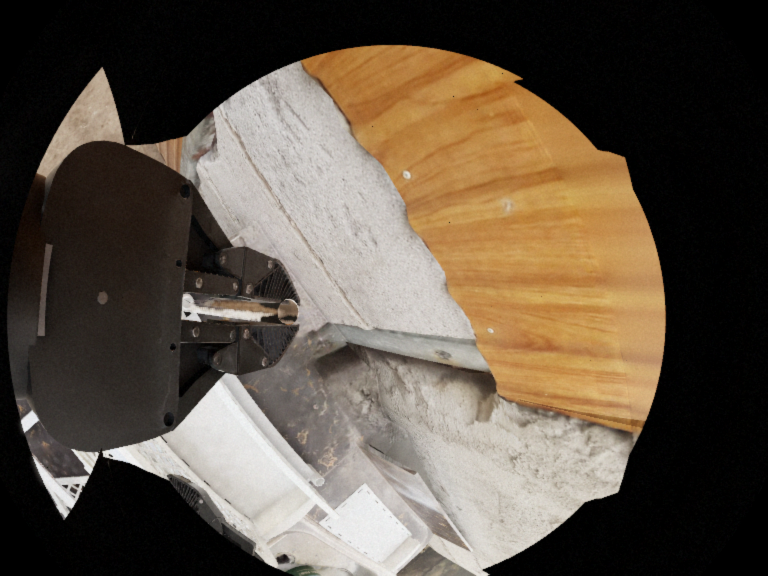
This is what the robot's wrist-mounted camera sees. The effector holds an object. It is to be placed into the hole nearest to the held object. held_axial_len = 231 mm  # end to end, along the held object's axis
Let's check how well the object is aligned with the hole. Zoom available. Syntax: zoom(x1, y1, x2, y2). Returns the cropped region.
zoom(140, 250, 240, 350)
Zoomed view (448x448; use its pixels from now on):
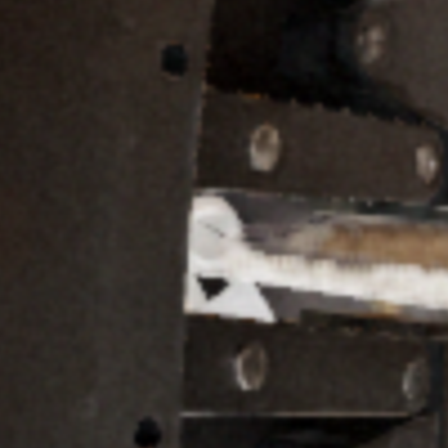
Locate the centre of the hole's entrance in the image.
(212, 241)
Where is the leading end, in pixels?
(242, 251)
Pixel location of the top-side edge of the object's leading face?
(240, 223)
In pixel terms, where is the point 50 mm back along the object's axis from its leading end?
(288, 255)
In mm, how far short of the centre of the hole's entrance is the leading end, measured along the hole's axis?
Can't tell exactly when looking along the axis: roughly 0 to 39 mm. A side view would settle it.
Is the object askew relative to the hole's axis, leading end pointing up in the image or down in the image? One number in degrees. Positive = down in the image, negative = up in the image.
4
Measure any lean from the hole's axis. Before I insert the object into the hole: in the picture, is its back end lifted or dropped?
Lifted
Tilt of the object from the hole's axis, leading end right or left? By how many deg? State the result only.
Left, 11 degrees
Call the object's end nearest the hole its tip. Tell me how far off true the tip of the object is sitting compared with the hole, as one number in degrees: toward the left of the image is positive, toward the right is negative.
11°
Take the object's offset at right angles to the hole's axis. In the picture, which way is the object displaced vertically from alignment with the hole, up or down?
Down
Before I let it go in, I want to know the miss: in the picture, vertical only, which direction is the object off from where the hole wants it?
Down
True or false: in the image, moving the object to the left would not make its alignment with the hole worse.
True
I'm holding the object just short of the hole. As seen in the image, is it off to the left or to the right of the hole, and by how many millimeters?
To the right, 8.5 mm
